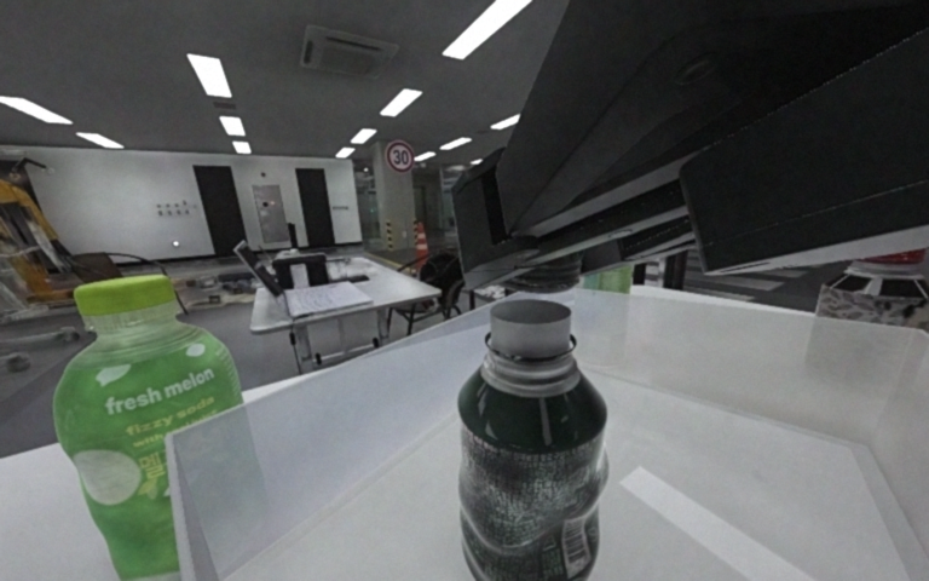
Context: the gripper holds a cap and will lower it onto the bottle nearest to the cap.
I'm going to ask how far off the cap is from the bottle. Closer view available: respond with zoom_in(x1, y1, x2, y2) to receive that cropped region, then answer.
zoom_in(450, 200, 610, 360)
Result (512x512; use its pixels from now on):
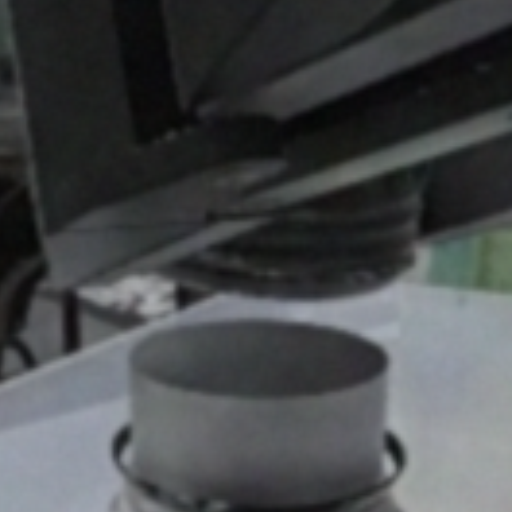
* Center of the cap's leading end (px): (255, 255)
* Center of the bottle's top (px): (255, 353)
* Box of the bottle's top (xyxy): [129, 318, 388, 398]
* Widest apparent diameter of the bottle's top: 260 px
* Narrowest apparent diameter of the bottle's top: 80 px
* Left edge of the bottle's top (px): (127, 352)
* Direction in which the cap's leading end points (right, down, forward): [-0.05, 0.94, 0.33]
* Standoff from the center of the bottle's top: 13.3 mm
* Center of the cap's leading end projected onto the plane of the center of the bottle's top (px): (255, 353)

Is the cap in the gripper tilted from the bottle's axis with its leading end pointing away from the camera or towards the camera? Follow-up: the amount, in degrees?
Away, 4°

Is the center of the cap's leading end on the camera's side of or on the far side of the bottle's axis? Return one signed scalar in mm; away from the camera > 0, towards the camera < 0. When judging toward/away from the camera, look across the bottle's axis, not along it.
0.0

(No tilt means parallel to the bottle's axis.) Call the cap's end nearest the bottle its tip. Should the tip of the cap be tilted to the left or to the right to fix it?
The tip should be tilted to the right.

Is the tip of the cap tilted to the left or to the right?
The tip is tilted to the left.
